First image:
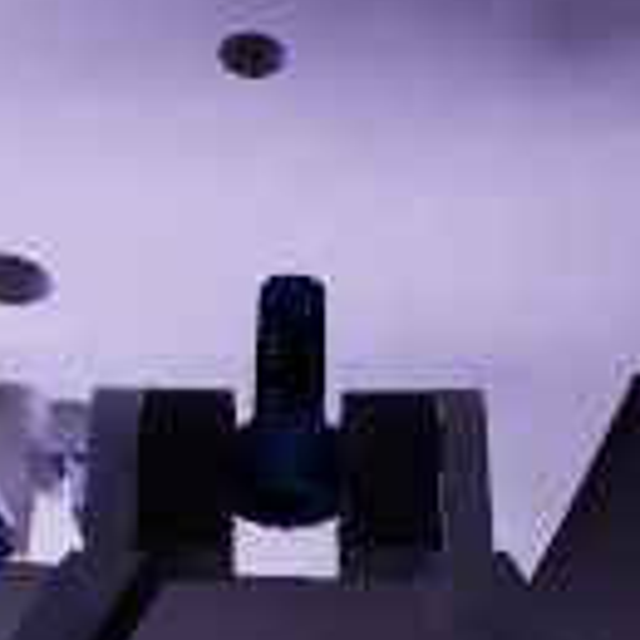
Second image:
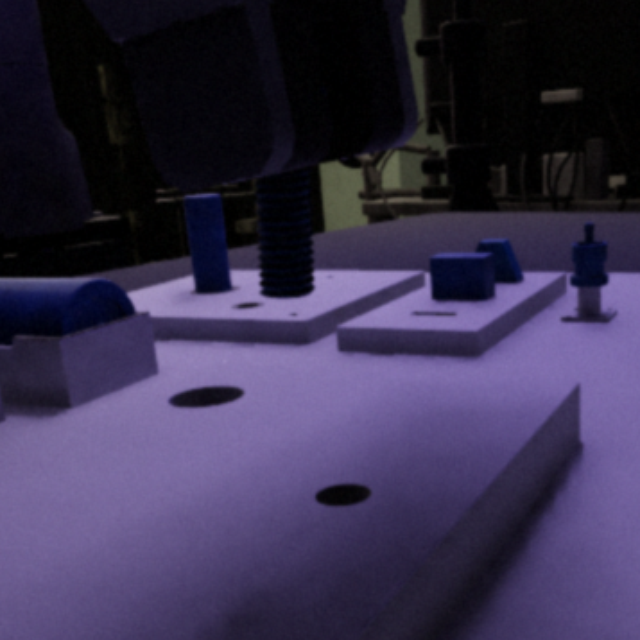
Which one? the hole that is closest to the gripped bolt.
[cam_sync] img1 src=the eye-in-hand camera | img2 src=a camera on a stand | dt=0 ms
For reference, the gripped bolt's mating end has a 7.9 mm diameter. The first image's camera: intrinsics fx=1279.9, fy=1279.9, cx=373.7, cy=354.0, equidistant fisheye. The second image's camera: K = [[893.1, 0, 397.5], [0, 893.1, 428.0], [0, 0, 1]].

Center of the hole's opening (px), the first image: (253, 56)
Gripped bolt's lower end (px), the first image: (292, 290)
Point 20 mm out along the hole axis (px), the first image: (241, 179)
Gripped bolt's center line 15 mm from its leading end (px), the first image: (289, 400)
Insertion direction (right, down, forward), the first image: [0.02, -0.88, 0.48]
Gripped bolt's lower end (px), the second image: (287, 292)
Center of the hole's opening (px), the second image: (343, 494)
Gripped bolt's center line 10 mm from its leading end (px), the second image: (284, 222)
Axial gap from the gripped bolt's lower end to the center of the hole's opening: 34.1 mm
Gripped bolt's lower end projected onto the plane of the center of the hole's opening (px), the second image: (309, 509)
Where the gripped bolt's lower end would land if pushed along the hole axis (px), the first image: (306, 70)

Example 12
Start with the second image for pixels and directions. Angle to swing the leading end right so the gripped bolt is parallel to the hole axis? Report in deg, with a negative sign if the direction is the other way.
4

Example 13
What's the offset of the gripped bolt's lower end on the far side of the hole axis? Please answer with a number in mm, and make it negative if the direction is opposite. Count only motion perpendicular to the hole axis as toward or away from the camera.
-4.8

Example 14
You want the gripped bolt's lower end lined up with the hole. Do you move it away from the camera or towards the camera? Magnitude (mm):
4.8 mm away

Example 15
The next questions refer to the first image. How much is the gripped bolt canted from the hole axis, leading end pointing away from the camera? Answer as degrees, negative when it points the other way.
5

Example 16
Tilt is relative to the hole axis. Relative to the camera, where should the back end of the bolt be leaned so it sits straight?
Away from the camera
